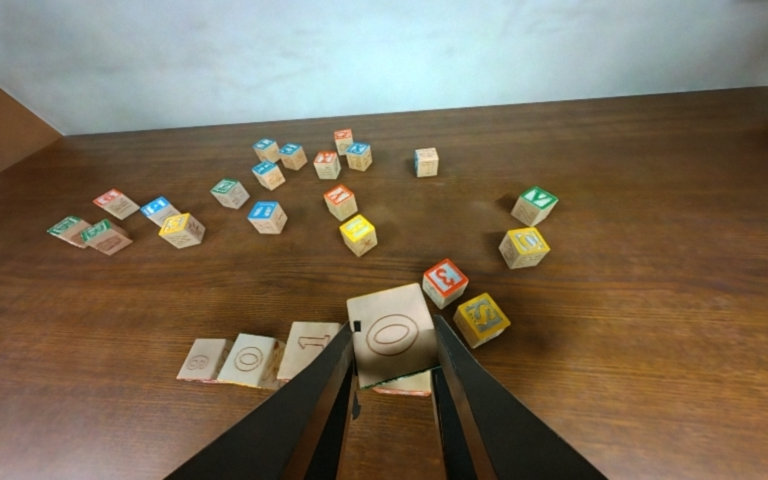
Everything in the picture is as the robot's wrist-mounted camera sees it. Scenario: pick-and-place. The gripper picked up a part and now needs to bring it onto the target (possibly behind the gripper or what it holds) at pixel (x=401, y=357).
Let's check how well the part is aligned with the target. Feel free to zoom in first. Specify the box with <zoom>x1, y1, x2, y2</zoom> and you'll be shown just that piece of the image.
<zoom>310, 250, 470, 410</zoom>
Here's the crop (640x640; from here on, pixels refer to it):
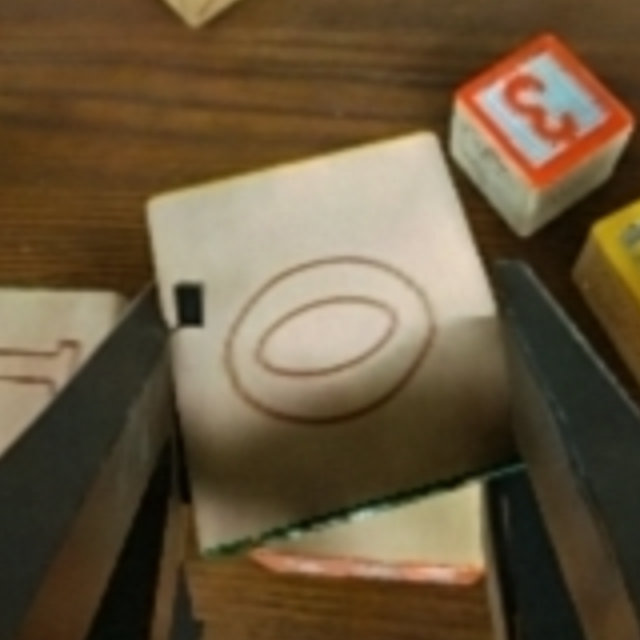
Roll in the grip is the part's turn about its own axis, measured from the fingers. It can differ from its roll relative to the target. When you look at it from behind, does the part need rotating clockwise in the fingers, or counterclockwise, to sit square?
clockwise
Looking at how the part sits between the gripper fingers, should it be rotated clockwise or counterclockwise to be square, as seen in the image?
Clockwise
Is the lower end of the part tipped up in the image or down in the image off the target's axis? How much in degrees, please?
Up, 4°
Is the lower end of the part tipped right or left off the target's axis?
Left
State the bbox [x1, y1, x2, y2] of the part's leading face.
[179, 219, 490, 558]
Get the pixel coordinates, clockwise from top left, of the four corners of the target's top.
(268, 307), (472, 315), (486, 573), (248, 556)
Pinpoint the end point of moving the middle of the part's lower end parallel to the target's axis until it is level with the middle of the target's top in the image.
(335, 408)
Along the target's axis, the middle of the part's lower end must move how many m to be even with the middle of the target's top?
Can't tell exactly from nearly end-on: probably 0.0110 to 0.0250 m. A side view would settle it.
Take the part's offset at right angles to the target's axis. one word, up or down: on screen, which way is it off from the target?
up
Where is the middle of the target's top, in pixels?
(367, 428)
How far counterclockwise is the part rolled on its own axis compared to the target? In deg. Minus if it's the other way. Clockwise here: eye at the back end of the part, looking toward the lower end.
17
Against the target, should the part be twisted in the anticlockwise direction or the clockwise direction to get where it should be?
clockwise
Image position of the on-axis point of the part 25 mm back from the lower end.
(331, 327)
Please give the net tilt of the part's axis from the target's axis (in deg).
6°
